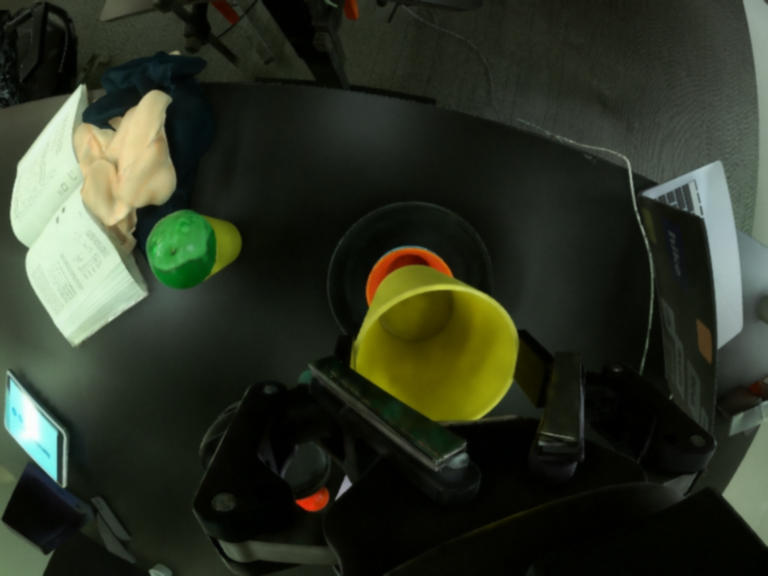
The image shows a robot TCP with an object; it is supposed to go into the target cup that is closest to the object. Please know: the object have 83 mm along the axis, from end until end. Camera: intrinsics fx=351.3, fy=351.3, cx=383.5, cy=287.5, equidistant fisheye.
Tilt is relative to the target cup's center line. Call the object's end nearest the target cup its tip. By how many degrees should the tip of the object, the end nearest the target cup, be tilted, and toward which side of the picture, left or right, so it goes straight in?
5.8° to the right
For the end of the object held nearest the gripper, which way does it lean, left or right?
right
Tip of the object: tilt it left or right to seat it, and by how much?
Right by 5.8°
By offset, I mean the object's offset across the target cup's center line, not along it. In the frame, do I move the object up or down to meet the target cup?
down
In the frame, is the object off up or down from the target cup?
up
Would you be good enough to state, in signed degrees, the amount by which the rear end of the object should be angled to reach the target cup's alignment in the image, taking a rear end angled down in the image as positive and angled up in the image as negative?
-5.8°
